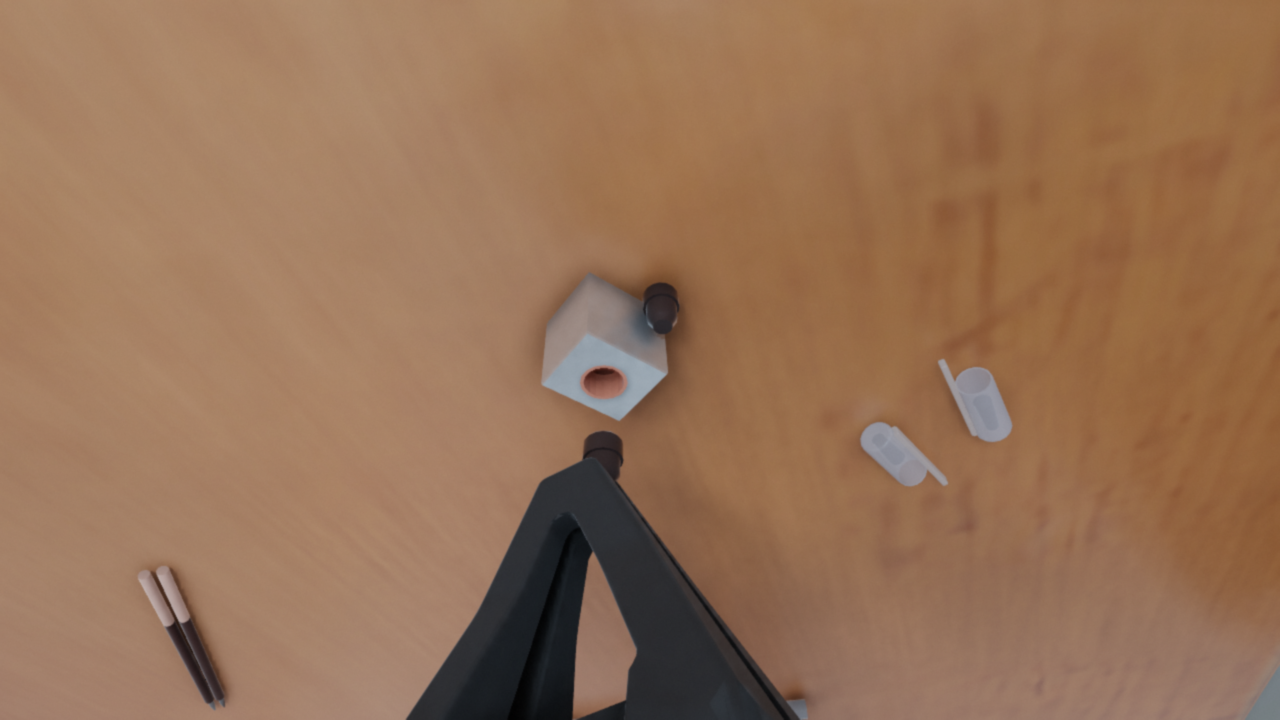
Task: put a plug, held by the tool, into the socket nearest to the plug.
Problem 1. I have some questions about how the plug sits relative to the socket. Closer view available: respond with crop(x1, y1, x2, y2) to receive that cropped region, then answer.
crop(500, 310, 660, 470)
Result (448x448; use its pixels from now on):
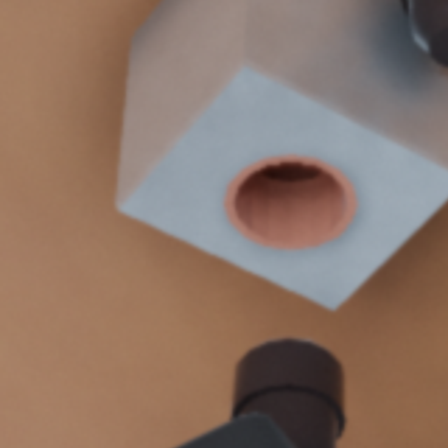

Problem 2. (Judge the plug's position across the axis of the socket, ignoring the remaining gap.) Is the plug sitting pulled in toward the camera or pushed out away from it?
Pushed out away from the camera, 3 mm.

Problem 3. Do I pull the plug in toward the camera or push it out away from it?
Pull it in toward the camera, 3 mm.

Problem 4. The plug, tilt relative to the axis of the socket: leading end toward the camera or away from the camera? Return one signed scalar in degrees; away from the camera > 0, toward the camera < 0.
-1

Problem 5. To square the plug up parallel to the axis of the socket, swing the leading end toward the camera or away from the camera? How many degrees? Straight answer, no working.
1 deg away

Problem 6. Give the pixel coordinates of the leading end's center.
(289, 367)

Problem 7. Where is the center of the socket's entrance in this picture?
(290, 203)

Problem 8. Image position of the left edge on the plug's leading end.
(232, 367)

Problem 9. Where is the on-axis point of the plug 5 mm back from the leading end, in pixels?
(288, 415)

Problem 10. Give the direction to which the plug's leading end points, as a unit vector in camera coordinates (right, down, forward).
[-0.02, -0.69, 0.73]

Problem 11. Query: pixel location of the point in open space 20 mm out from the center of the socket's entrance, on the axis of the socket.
(289, 380)

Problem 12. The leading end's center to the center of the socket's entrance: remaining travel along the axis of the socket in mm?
16 mm

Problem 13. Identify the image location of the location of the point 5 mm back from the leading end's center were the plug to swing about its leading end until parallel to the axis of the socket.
(288, 415)

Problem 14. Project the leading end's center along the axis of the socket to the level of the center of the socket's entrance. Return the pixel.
(290, 224)
